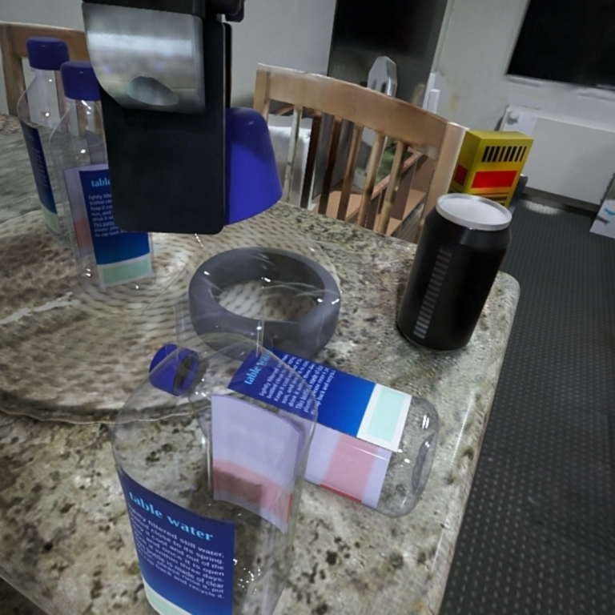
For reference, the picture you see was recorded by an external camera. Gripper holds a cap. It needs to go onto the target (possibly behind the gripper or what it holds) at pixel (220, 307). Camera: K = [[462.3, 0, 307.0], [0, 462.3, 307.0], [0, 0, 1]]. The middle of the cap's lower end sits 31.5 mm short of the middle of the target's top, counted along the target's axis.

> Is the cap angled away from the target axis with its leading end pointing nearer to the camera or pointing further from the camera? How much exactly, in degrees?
8 degrees nearer
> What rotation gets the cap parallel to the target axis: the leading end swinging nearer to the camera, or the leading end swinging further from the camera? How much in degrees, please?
8 degrees further
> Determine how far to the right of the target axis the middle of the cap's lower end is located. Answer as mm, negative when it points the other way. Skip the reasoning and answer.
+0.1
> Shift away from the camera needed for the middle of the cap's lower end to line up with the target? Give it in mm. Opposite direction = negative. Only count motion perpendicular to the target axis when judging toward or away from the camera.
+1.5
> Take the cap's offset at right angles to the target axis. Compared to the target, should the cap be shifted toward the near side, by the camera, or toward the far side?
Toward the far side, 1.5 mm.
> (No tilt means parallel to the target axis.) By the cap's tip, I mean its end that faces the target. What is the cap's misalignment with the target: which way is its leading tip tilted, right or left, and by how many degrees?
Right, 15 degrees
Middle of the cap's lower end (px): (220, 206)
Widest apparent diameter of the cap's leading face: 131 px
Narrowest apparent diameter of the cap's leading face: 37 px
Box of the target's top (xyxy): [174, 282, 264, 335]
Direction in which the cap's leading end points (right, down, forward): [0.18, 0.84, 0.51]
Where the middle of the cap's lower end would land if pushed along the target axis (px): (220, 310)
